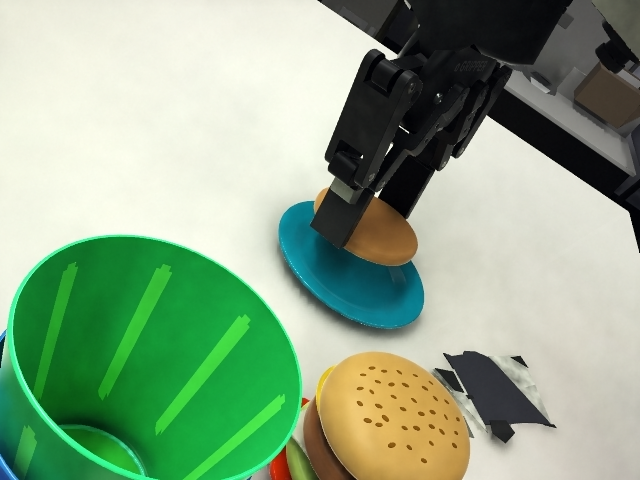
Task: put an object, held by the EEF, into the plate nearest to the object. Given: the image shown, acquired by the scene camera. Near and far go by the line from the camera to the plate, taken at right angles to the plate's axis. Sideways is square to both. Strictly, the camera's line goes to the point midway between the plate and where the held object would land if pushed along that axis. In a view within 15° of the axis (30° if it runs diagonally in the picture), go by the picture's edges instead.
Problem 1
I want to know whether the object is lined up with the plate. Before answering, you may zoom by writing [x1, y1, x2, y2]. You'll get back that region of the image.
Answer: [150, 100, 440, 390]
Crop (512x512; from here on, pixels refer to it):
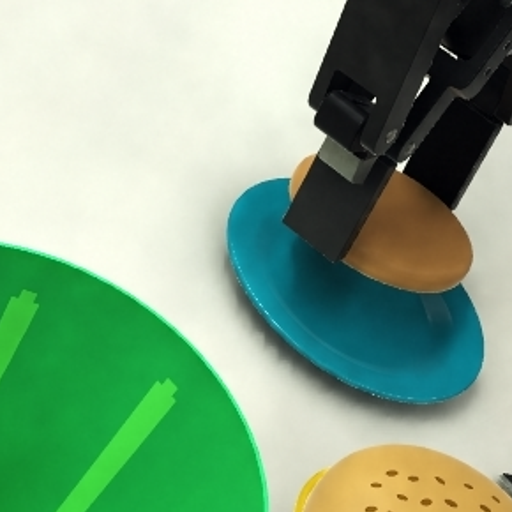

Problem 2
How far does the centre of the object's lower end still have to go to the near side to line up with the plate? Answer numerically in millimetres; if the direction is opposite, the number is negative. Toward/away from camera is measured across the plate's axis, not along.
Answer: +0.9

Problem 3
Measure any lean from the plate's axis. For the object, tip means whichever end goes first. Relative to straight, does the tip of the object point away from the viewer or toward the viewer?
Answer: toward

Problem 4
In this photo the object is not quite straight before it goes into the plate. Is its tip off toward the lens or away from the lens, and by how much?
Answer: Toward the lens, 4°

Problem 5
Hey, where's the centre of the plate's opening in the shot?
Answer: [360, 281]

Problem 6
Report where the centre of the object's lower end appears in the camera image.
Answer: [374, 231]

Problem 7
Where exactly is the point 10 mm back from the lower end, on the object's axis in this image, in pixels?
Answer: [389, 207]

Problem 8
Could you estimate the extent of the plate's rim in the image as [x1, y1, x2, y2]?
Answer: [242, 187, 472, 386]

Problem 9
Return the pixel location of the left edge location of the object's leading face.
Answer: [293, 179]

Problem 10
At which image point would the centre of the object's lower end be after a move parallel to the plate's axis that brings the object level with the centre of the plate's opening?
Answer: [346, 269]

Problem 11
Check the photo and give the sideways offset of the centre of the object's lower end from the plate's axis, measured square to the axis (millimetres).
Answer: 6.5
